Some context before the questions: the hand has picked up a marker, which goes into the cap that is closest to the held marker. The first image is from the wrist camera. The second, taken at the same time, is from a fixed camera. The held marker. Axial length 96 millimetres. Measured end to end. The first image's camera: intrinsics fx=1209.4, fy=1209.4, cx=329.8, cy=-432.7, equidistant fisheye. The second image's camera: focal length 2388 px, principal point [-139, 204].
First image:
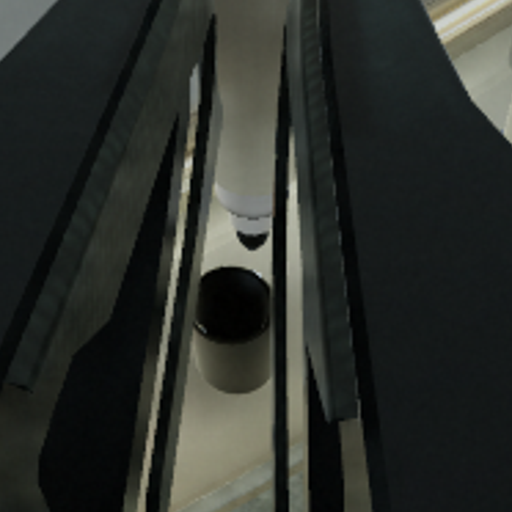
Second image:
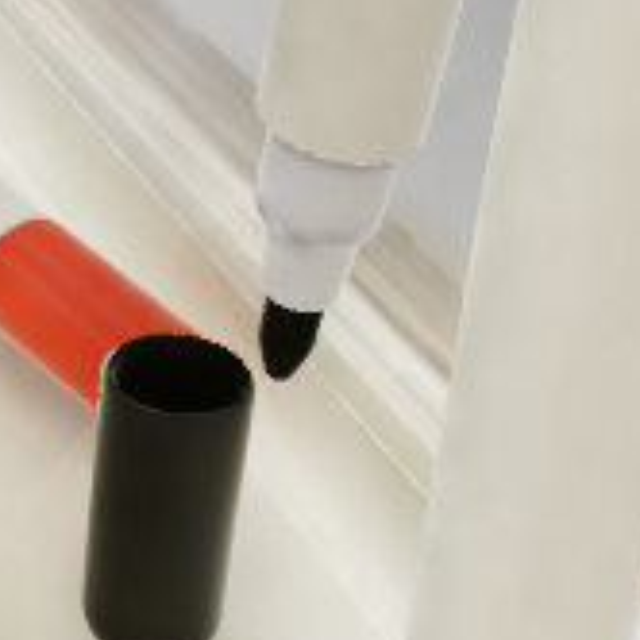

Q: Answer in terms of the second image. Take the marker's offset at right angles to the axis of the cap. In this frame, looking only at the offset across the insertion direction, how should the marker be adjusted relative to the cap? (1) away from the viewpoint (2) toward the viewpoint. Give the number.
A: 1
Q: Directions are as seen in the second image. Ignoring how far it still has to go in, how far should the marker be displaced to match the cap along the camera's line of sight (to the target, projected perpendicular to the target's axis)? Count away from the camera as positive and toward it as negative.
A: +2.9 mm
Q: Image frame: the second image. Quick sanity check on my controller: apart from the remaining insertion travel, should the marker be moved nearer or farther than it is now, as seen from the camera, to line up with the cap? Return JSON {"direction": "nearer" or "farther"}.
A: {"direction": "farther"}
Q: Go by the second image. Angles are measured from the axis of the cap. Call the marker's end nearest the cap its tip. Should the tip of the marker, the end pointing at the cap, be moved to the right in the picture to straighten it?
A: Yes
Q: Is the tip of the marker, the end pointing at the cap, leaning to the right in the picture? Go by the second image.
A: No
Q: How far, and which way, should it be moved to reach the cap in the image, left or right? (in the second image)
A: 6.6 mm left
